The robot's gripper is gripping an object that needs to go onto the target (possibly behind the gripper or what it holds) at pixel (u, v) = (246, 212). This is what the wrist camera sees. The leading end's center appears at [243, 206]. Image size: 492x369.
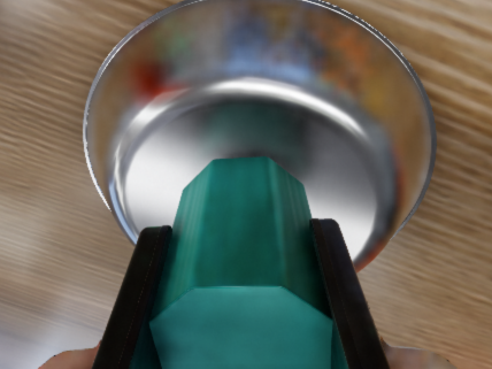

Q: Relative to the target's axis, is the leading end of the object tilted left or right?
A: Left
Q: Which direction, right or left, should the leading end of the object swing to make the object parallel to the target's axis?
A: Right
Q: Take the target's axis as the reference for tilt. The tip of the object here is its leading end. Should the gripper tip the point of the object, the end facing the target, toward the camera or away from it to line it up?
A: Toward the camera
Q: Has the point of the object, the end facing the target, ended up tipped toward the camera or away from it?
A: Away from it
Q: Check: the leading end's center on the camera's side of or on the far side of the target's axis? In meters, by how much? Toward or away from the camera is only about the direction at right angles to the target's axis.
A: 0.0050 m to the camera's side
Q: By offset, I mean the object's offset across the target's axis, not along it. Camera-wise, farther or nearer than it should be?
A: Nearer
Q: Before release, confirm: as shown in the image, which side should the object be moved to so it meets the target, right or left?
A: Right
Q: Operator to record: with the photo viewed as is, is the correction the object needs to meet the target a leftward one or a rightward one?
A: Rightward
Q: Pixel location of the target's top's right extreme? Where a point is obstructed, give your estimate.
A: [389, 226]
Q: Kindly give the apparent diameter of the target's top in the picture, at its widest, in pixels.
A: 281
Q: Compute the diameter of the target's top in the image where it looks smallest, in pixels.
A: 215
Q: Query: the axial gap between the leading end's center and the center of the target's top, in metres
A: 0.0030
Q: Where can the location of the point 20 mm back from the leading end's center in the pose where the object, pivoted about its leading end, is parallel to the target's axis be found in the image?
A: [239, 263]
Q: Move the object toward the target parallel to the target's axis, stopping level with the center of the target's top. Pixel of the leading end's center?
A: [244, 200]
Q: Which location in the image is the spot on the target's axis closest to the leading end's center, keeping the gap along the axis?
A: [246, 219]
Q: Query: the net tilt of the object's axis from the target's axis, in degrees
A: 3
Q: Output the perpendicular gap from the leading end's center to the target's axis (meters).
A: 0.0051
